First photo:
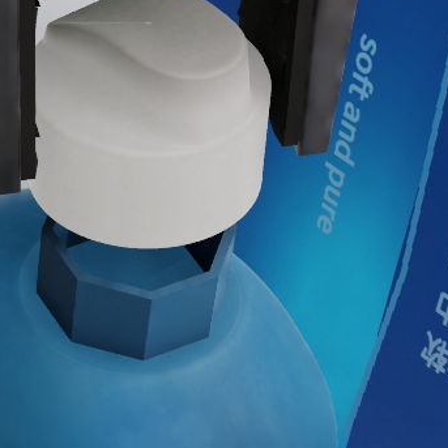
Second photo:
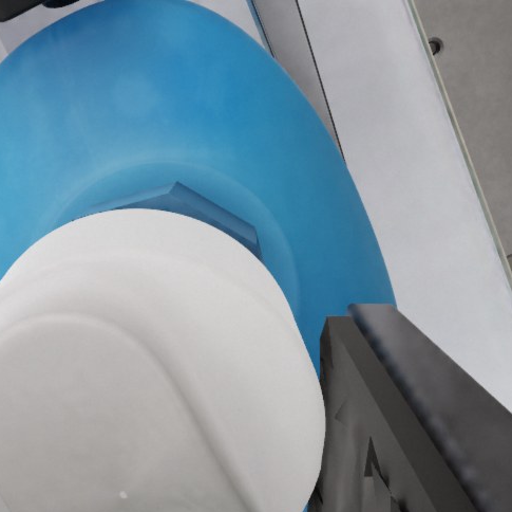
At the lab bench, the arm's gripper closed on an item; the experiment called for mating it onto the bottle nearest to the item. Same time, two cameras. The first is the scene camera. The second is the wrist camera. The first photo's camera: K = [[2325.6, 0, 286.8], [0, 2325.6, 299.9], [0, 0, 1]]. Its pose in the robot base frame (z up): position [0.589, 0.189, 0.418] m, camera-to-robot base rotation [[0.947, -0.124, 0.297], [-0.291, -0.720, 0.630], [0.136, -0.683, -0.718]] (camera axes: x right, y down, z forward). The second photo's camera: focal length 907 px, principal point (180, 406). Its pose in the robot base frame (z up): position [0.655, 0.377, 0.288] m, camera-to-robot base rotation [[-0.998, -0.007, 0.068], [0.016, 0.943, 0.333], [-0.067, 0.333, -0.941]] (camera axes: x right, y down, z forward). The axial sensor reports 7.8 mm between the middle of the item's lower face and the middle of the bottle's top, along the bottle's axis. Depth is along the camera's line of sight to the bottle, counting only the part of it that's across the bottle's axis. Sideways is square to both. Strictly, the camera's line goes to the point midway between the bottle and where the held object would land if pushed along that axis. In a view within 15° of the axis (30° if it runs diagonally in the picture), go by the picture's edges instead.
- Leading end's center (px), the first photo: (145, 171)
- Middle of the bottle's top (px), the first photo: (140, 227)
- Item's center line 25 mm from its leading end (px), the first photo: (148, 18)
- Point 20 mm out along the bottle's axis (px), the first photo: (154, 118)
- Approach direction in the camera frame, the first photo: [-0.14, 0.68, 0.72]
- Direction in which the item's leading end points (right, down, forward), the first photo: [-0.06, 0.74, 0.67]
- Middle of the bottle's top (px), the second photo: (153, 322)
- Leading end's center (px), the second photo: (140, 369)
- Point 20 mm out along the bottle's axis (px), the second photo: (131, 380)
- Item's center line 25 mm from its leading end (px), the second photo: (122, 498)
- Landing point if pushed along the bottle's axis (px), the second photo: (148, 347)
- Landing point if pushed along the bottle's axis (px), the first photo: (139, 212)
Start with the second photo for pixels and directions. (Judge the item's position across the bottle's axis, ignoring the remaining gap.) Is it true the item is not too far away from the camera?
No
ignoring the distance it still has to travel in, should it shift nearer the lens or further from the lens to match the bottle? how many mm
nearer the lens, 2.8 mm
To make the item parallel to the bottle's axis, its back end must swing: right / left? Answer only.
Left
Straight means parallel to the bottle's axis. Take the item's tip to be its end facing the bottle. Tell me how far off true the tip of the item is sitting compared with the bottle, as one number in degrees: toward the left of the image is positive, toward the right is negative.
5°
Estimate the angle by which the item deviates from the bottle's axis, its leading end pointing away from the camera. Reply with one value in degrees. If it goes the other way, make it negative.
-4
